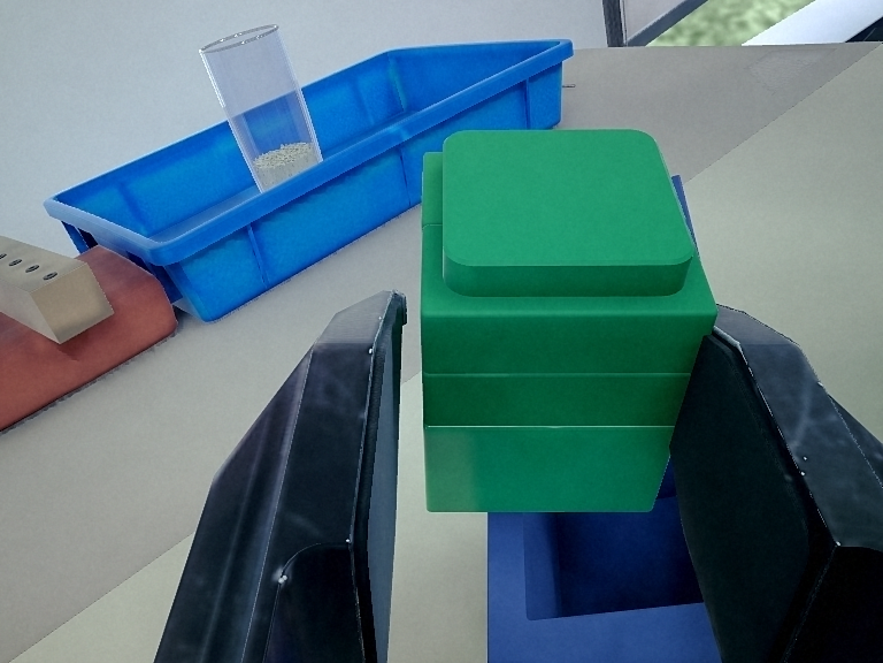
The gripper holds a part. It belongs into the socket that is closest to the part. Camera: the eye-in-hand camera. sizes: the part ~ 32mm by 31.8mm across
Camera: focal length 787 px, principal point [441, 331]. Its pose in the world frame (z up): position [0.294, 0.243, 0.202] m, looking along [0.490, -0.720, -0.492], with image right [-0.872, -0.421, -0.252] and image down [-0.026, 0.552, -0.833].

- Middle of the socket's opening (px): [610, 521]
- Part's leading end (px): [530, 423]
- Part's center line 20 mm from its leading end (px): [541, 331]
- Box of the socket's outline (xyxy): [520, 428, 722, 621]
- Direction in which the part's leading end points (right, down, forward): [0.00, 0.71, 0.71]
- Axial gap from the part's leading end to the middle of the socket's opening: 34.8 mm
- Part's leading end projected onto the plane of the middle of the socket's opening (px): [586, 521]
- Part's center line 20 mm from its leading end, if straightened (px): [486, 346]
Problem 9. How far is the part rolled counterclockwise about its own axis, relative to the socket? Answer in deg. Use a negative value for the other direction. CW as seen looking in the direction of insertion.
3.1
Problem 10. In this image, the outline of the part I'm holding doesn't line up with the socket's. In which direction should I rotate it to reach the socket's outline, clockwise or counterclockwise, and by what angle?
Clockwise, 3.1°.
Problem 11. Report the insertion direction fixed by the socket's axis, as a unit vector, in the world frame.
[0.00, -0.33, -0.94]
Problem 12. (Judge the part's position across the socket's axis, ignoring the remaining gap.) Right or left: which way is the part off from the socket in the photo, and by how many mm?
Left, 4.0 mm
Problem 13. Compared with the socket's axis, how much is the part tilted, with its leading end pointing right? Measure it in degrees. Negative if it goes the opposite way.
-22.0
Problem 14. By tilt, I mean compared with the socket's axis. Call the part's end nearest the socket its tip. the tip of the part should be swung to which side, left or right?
right
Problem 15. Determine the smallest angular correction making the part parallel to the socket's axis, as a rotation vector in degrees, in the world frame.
[-11, 18, -6]
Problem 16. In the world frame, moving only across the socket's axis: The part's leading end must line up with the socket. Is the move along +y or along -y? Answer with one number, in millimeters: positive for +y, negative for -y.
-0.8
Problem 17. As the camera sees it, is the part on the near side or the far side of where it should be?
the far side
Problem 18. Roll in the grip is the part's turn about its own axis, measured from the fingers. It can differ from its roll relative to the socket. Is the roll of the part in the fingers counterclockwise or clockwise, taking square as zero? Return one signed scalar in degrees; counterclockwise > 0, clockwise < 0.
0.6
